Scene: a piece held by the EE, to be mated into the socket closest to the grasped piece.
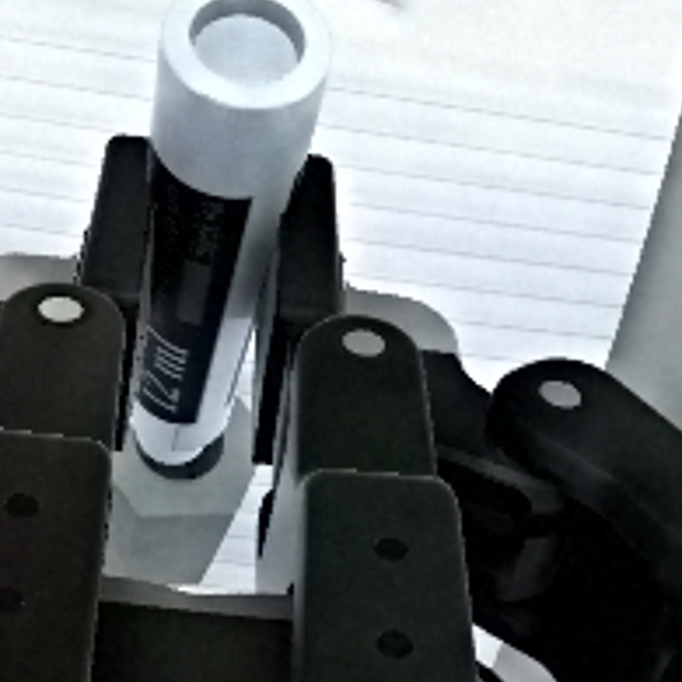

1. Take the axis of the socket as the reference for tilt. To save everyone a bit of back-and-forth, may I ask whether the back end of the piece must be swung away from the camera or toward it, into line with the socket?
Away
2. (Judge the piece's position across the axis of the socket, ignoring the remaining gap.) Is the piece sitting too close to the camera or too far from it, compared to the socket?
Too close
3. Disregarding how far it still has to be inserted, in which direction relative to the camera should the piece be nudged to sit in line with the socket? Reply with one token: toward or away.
away
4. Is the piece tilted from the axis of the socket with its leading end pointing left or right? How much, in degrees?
right, 3°
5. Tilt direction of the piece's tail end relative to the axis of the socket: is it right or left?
left
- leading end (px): x=172, y=431
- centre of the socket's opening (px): x=179, y=439
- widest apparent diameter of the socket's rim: 91 px
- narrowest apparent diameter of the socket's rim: 79 px
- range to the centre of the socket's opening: 25.2 cm
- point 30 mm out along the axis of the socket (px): x=205, y=365
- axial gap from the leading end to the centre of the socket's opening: 34.0 mm
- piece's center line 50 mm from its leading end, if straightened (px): x=227, y=266
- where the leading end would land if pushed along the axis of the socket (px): x=145, y=509
